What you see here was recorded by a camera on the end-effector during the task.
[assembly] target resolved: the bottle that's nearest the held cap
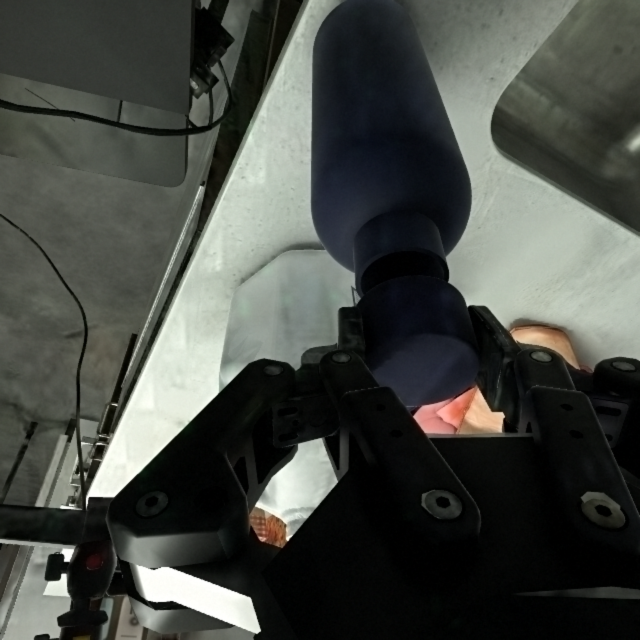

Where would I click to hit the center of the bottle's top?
[401, 281]
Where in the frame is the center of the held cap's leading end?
[408, 315]
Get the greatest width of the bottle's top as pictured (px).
94
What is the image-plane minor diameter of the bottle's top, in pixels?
63
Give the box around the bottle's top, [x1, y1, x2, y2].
[355, 246, 448, 311]
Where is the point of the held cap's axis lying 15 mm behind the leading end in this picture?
[413, 346]
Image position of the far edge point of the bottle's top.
[406, 311]
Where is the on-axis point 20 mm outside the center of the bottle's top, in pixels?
[408, 321]
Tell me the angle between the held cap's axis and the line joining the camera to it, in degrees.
48
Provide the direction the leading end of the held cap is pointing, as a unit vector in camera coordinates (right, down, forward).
[0.01, -0.74, 0.68]
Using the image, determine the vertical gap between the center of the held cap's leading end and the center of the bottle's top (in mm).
14.2
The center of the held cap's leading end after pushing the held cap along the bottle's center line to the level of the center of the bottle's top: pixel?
[404, 288]
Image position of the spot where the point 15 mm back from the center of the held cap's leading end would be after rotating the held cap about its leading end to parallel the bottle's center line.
[413, 348]
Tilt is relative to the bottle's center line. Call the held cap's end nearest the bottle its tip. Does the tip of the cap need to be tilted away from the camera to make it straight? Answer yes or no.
no
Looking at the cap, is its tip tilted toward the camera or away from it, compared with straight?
away
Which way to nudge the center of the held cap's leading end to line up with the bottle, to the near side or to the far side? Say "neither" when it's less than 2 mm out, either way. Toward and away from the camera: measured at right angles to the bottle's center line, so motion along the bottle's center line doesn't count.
Near side
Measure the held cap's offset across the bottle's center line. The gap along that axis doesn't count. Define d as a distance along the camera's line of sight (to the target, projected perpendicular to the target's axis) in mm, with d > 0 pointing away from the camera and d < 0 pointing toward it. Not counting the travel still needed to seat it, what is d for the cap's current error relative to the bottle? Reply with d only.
4.0
